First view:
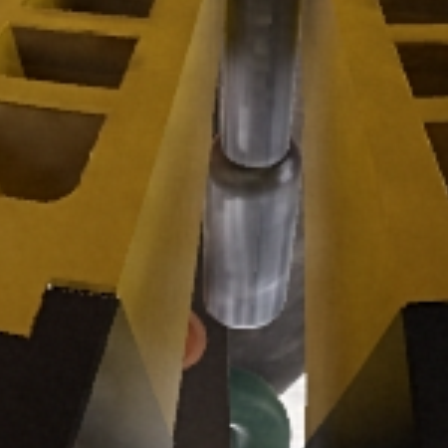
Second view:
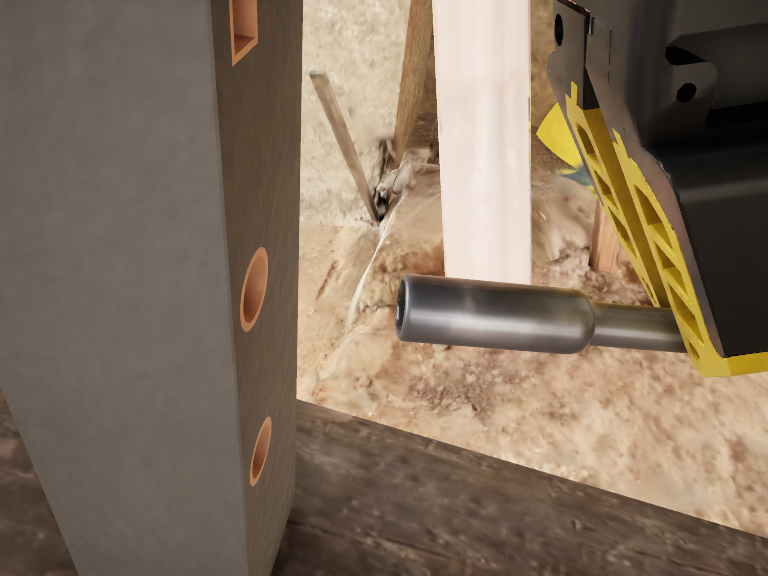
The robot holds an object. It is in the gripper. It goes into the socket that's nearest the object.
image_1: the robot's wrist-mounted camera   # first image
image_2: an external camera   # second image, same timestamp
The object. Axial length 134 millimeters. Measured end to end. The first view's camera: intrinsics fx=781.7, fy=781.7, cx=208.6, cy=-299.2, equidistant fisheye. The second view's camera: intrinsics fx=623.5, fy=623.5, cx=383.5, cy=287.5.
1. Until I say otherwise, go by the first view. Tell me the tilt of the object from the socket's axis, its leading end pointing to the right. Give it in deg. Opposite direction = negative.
+12.5
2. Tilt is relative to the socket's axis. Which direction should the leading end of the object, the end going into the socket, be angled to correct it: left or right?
left
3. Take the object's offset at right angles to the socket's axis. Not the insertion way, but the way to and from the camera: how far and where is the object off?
7 mm too close to the camera
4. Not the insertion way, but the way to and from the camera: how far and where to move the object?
7 mm farther from the camera
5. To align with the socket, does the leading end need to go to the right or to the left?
left
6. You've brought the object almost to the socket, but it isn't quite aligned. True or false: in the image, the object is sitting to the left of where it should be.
False
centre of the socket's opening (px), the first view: (158, 334)
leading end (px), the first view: (244, 299)
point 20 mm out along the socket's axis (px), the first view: (176, 288)
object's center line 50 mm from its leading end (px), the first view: (251, 90)
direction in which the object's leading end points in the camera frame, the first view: [0.01, 0.98, 0.20]
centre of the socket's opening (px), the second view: (254, 289)
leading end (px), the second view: (399, 307)
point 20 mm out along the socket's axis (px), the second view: (340, 304)
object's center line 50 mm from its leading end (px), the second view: (630, 323)
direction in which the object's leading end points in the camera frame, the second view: [-0.99, -0.08, -0.13]
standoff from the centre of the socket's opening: 34 mm
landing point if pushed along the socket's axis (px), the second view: (239, 278)
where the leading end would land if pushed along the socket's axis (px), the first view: (203, 378)
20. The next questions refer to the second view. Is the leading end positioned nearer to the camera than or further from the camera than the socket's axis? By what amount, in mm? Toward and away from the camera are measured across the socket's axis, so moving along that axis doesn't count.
nearer, 13 mm
